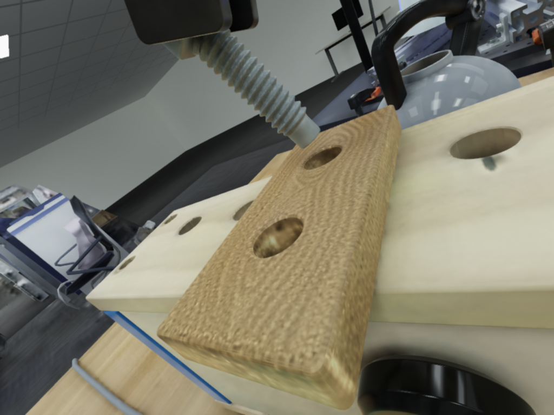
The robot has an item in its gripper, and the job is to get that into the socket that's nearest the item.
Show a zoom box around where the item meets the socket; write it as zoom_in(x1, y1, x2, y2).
zoom_in(230, 0, 440, 210)
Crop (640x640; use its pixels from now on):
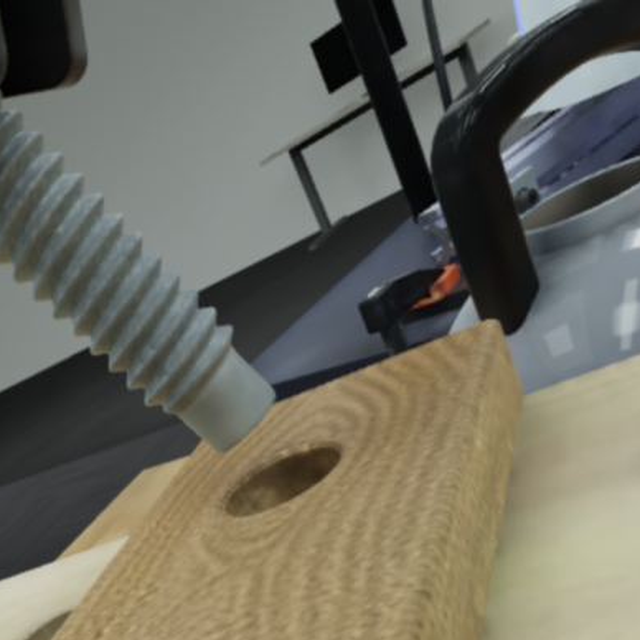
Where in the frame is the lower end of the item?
(248, 425)
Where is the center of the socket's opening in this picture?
(279, 478)
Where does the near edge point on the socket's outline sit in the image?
(289, 498)
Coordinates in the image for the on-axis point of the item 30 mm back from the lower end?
(21, 203)
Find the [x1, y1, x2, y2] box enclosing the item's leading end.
[219, 393, 278, 456]
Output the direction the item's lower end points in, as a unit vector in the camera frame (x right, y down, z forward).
[0.74, 0.62, 0.26]
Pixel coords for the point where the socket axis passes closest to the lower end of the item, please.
(251, 423)
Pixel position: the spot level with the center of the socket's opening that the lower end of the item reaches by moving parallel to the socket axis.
(276, 479)
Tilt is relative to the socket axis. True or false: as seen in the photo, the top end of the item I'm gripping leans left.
True
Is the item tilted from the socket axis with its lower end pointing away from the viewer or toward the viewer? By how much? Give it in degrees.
toward, 4 deg
